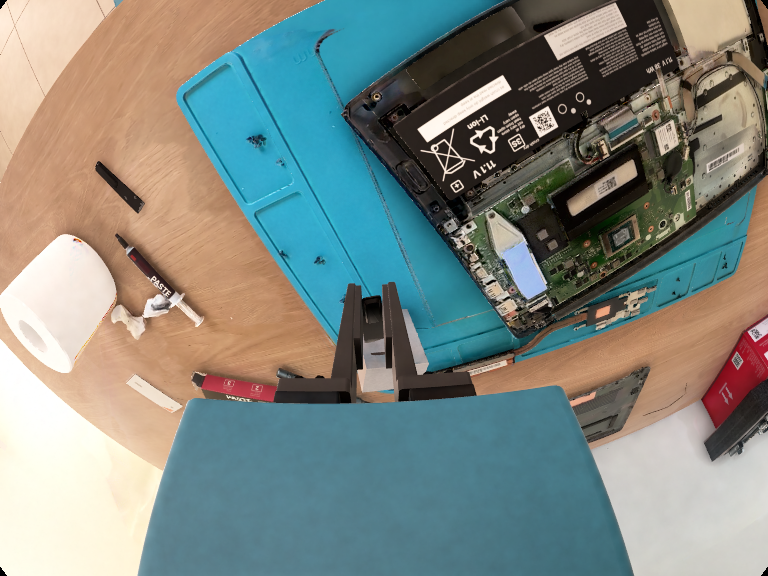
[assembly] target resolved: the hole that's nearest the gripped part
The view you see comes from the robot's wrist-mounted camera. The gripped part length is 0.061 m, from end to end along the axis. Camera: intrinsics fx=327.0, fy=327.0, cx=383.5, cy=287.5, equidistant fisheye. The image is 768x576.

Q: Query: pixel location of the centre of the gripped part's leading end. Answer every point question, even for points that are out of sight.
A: [374, 340]
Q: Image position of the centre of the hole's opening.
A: [381, 353]
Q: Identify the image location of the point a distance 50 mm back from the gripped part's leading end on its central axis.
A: [372, 307]
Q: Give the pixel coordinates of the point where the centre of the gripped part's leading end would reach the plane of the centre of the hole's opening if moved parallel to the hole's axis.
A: [372, 353]
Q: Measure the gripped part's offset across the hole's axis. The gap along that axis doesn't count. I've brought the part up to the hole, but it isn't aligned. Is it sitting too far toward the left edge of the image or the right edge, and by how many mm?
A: The left edge, 6.5 mm
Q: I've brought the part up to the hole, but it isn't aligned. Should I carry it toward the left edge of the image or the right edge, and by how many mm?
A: The right edge, 6.5 mm
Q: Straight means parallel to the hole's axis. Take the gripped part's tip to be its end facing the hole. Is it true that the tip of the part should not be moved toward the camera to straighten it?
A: No
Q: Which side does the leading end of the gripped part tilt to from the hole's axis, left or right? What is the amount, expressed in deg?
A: Right, 5°
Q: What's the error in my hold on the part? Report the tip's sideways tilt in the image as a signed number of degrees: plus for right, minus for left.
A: 5°
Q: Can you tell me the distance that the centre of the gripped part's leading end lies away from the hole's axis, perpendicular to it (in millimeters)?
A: 6.7 mm
